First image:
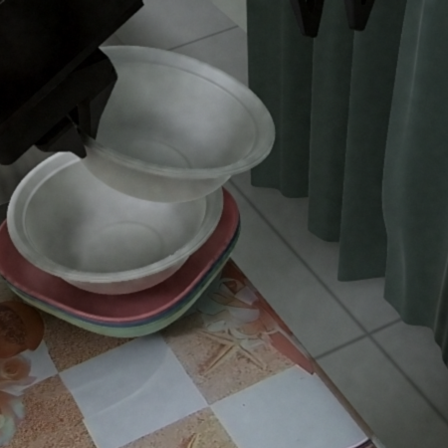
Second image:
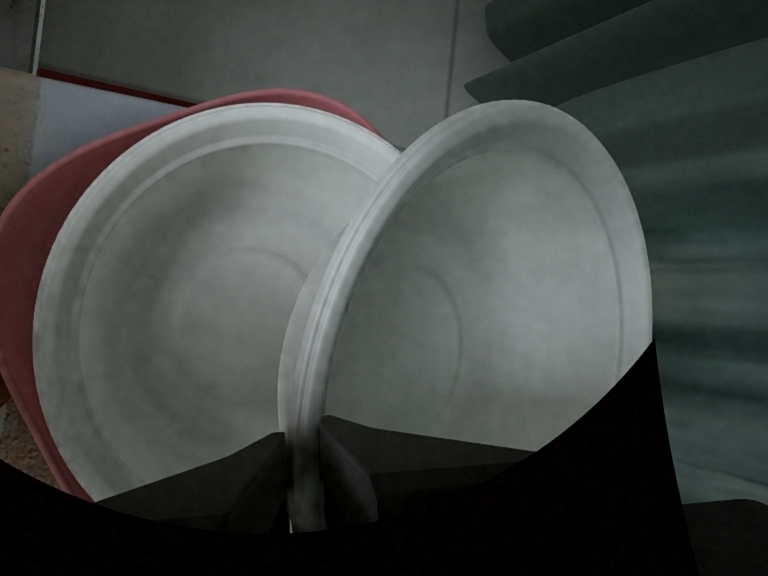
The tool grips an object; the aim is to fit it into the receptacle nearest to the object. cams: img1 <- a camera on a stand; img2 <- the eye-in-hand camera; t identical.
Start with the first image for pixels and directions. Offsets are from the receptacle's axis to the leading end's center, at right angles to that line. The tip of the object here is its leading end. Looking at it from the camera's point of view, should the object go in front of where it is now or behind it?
front

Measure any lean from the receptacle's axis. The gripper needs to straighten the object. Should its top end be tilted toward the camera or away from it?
toward

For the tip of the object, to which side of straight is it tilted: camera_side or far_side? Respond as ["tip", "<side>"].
["tip", "camera_side"]

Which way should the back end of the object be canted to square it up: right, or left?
It should be canted left.

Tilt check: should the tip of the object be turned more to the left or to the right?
right

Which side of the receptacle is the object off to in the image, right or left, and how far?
Right, 23.5 mm
